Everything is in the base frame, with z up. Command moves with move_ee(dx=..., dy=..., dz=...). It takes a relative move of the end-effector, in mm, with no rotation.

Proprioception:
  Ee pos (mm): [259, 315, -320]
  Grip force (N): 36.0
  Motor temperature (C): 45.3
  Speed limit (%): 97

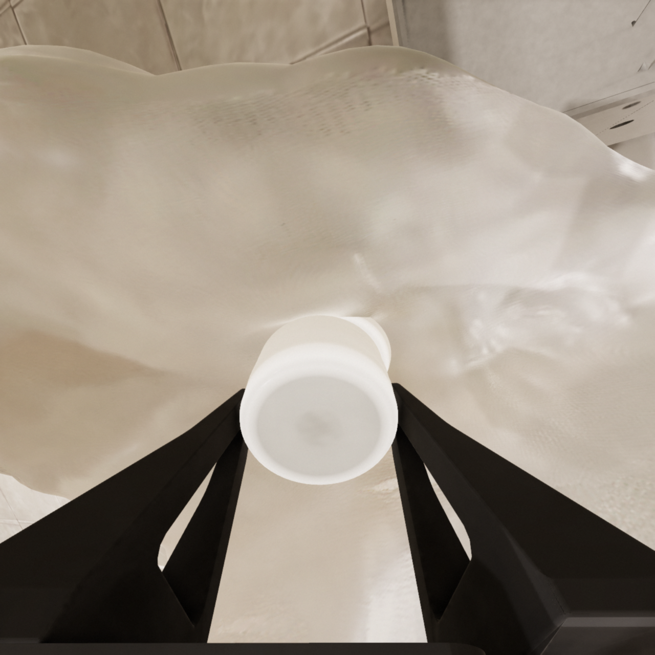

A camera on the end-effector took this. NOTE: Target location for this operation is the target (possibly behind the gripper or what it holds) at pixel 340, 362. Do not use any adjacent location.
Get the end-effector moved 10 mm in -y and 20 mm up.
move_ee(dx=0, dy=-10, dz=20)
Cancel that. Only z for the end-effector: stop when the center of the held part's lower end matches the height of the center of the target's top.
move_ee(dx=0, dy=0, dz=-40)
